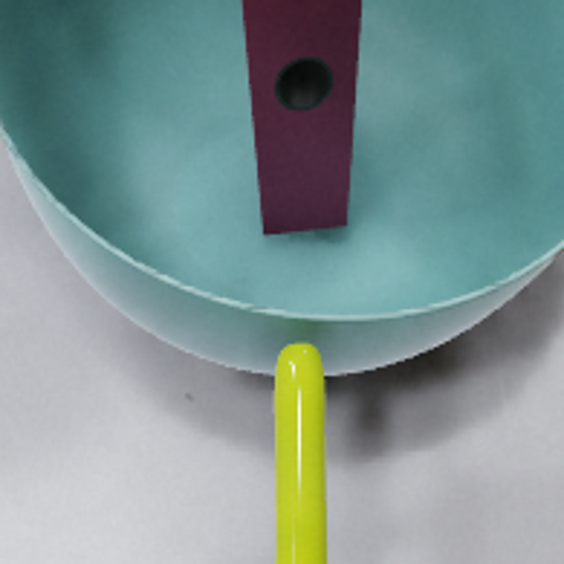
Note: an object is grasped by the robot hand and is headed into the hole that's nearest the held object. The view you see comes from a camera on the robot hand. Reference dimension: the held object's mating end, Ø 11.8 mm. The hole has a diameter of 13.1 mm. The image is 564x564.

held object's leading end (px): [298, 348]
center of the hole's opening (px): [303, 85]
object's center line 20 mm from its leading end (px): [300, 432]
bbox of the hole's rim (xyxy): [278, 60, 329, 107]
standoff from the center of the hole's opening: 76 mm
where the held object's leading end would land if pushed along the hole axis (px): [289, 86]
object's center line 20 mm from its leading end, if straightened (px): [301, 427]
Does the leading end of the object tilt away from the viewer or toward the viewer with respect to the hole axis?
toward
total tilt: 10°
